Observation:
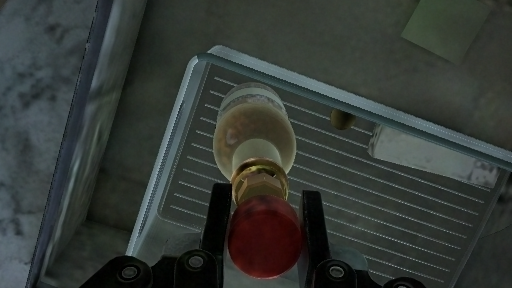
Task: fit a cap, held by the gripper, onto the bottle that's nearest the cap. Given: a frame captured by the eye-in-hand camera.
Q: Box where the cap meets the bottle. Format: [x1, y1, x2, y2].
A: [190, 138, 340, 288]
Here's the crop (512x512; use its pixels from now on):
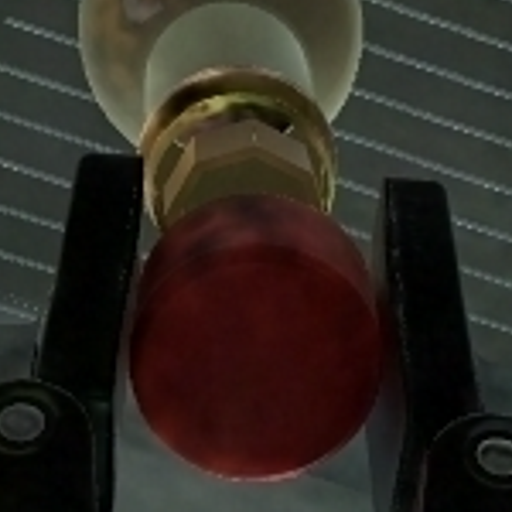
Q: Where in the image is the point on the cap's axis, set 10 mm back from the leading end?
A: (257, 350)
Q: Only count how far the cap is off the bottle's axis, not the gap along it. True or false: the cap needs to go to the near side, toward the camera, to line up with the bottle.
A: False
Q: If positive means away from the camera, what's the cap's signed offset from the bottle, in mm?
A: -3.4 mm
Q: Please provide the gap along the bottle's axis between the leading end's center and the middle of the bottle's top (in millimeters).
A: 31.0 mm
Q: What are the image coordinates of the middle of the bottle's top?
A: (246, 223)
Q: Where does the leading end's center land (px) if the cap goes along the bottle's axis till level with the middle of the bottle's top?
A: (242, 196)
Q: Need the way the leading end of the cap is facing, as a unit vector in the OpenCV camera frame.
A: [-0.01, -0.27, 0.96]
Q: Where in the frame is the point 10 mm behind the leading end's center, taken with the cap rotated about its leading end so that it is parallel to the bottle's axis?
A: (259, 349)
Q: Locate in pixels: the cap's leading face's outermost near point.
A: (242, 192)
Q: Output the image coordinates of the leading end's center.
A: (255, 305)
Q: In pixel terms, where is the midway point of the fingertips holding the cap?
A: (255, 232)
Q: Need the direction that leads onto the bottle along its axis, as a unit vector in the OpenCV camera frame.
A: [-0.03, -0.26, 0.97]
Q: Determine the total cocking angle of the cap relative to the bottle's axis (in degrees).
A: 2°
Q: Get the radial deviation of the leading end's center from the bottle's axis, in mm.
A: 3.4 mm
